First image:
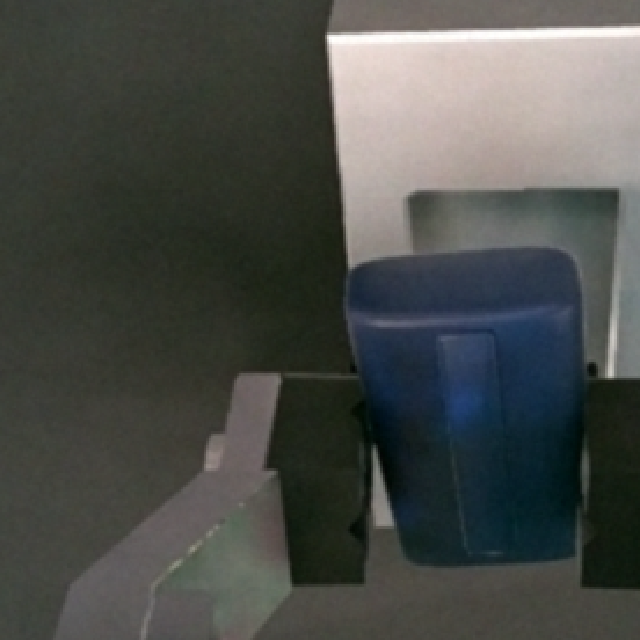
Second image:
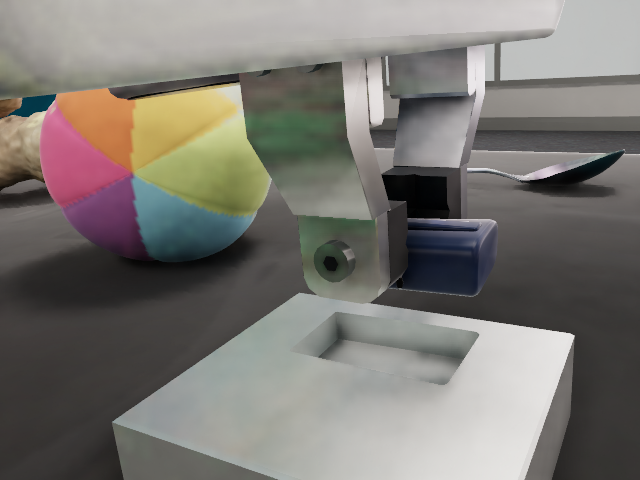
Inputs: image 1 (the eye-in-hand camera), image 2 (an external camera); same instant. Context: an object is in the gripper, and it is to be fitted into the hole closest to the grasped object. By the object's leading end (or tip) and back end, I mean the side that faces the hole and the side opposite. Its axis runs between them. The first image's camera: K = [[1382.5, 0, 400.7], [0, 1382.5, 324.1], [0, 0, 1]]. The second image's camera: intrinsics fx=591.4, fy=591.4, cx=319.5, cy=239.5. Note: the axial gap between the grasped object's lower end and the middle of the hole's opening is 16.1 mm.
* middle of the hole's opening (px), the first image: (514, 322)
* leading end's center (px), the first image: (476, 378)
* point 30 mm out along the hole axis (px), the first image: (517, 490)
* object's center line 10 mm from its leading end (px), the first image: (475, 436)
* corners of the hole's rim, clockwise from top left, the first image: (401, 191), (627, 187), (613, 437), (417, 438)
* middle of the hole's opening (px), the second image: (384, 342)
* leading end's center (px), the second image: (406, 275)
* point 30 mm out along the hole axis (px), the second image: (378, 223)
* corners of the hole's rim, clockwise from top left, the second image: (286, 352), (338, 309), (481, 332), (446, 386)
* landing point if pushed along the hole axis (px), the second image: (408, 337)
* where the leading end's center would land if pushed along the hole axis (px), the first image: (477, 295)

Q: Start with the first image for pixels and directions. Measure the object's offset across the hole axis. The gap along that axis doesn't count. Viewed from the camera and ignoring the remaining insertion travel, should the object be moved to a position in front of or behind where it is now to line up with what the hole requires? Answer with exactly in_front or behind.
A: behind

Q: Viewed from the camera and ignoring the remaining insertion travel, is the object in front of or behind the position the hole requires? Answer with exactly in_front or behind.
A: in_front

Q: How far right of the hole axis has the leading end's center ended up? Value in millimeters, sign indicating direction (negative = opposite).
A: -5

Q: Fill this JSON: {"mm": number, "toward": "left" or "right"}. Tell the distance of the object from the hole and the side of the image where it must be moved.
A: {"mm": 5, "toward": "right"}

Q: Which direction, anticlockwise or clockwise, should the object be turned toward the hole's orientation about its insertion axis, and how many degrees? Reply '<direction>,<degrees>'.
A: clockwise,4

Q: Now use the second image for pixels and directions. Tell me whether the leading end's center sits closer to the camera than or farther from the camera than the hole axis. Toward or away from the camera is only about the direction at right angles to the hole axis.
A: farther
